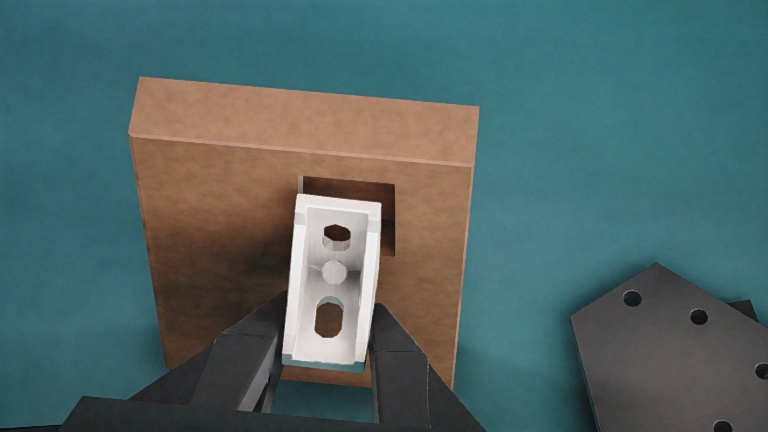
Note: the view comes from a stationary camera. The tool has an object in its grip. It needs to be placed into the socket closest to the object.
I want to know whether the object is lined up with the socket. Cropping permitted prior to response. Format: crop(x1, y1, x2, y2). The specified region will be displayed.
crop(210, 132, 510, 432)
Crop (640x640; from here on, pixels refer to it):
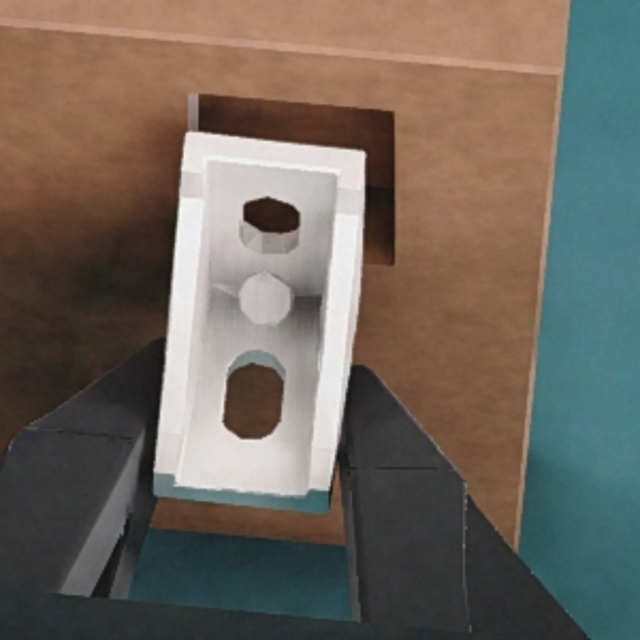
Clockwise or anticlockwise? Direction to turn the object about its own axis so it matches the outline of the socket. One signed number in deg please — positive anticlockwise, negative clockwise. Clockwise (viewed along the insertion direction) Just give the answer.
2
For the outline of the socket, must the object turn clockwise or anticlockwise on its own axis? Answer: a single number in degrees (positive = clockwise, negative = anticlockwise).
-2
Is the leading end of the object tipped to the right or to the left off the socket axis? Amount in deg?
0°
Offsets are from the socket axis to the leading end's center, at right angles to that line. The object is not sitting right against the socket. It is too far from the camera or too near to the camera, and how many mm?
Too near to the camera, by 2.5 mm.
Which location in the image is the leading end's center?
(272, 214)
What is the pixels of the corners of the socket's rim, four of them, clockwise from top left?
(182, 91), (400, 111), (394, 266), (188, 247)
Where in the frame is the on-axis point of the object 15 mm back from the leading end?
(256, 333)
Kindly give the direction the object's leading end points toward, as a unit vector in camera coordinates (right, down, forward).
[0.10, -0.83, 0.56]
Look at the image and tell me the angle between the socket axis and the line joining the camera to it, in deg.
58°
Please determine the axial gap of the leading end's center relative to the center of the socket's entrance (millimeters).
6.0 mm
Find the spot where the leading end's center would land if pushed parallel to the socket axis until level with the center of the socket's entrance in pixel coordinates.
(278, 166)
